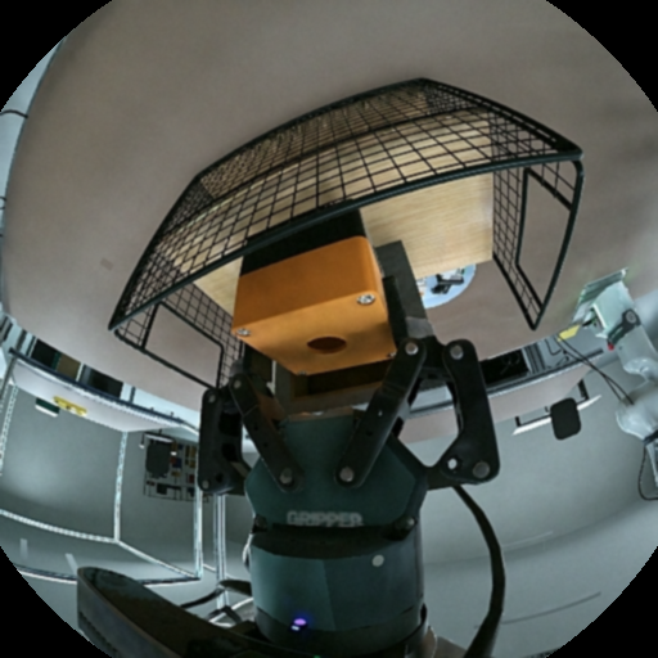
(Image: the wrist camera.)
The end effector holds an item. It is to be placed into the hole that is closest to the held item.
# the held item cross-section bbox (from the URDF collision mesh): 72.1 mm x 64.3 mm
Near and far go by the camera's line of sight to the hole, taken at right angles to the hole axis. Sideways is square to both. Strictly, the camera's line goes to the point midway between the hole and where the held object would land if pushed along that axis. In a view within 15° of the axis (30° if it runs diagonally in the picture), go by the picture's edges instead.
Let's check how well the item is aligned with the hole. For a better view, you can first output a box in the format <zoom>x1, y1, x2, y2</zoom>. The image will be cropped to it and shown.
<zoom>240, 200, 520, 480</zoom>
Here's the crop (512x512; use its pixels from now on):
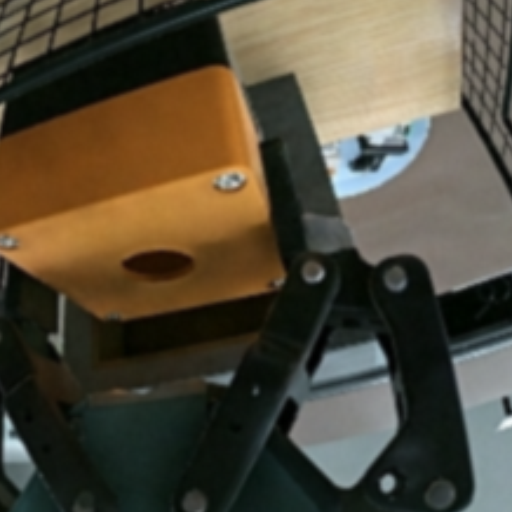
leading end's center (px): (189, 228)
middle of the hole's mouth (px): (186, 260)
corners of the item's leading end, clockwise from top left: (108, 182), (262, 139), (292, 287), (110, 323)
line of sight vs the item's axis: 33°
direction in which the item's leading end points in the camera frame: [0.36, 0.43, 0.83]
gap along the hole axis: 5.3 mm
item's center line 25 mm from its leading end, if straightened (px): (164, 192)
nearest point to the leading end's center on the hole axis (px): (181, 253)
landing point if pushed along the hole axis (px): (194, 235)
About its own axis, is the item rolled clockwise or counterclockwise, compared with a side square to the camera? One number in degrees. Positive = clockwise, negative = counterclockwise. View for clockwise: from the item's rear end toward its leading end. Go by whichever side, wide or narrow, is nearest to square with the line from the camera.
26
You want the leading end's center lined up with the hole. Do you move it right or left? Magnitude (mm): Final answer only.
8.1 mm left
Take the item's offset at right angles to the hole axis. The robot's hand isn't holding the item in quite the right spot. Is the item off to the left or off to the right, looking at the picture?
It's off to the right.
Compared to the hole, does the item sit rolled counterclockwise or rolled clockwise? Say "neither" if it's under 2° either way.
neither
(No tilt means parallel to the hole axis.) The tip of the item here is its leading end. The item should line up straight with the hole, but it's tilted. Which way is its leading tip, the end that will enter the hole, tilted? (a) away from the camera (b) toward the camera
a
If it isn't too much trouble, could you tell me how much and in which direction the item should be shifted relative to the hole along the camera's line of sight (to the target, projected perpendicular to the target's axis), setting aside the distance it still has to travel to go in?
7.4 mm toward the camera
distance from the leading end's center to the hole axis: 11.0 mm
